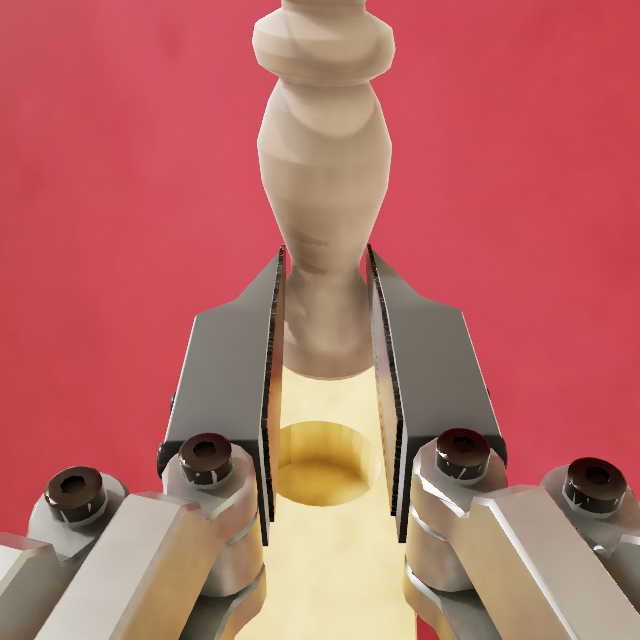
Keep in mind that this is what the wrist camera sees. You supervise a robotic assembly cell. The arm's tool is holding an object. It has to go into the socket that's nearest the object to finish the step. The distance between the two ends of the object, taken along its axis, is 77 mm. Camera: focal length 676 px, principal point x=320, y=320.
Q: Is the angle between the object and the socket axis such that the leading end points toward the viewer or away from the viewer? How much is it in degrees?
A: 2° toward
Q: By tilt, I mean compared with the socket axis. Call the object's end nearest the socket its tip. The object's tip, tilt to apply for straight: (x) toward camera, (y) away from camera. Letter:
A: y
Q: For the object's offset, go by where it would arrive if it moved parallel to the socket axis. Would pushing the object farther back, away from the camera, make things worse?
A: Yes
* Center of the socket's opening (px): x=319, y=460
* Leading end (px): x=325, y=352
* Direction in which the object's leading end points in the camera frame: [-0.03, 0.82, 0.57]
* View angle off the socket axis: 42°
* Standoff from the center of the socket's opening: 22.4 mm
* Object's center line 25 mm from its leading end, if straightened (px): x=331, y=247
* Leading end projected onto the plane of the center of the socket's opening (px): x=321, y=429
